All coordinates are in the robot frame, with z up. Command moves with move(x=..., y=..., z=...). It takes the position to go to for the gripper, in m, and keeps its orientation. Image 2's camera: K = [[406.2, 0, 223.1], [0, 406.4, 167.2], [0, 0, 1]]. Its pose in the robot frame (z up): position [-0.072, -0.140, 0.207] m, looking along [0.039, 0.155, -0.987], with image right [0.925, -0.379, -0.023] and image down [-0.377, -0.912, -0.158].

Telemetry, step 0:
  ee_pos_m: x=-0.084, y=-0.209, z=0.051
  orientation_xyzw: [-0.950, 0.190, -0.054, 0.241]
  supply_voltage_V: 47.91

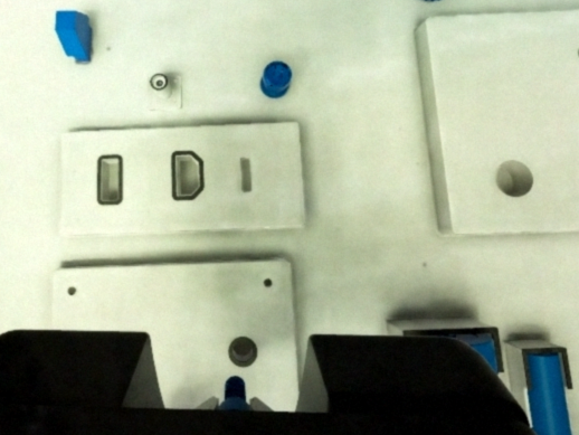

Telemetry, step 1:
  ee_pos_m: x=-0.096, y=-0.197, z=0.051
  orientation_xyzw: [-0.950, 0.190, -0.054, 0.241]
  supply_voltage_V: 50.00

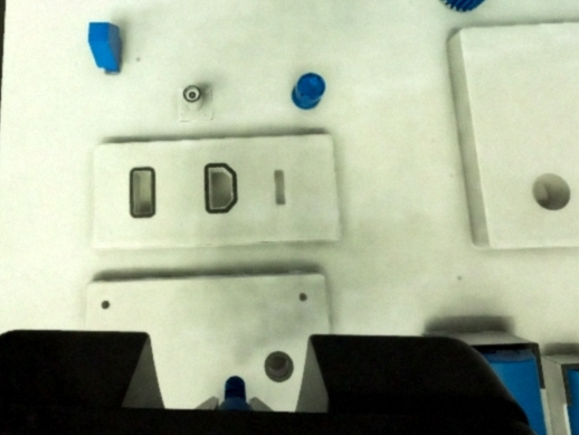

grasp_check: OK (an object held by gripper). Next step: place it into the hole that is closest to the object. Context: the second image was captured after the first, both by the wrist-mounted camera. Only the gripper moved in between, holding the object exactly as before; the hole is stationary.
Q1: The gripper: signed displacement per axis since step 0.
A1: x=-0.012, y=0.012, z=0.000
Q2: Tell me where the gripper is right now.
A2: x=-0.096, y=-0.197, z=0.051
